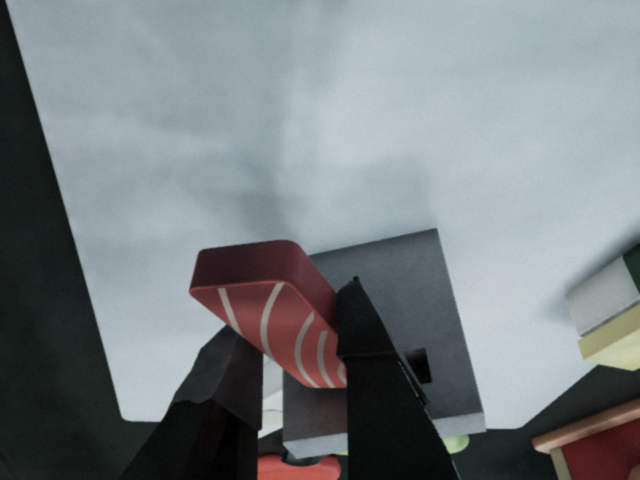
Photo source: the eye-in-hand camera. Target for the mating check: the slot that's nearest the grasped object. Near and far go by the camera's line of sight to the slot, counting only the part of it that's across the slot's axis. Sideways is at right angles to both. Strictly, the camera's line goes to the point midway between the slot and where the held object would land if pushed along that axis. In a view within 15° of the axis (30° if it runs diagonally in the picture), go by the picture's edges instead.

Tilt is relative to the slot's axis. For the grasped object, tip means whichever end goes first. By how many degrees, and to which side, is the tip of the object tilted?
7° to the right
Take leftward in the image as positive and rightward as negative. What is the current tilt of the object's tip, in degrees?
-7°
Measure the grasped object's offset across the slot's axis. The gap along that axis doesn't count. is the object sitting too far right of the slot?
no
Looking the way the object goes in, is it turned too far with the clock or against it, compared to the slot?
With it
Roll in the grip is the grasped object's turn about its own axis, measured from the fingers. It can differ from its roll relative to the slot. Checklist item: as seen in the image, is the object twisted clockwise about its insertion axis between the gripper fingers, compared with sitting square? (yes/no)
Yes
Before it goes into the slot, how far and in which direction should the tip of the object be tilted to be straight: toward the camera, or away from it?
4° toward the camera
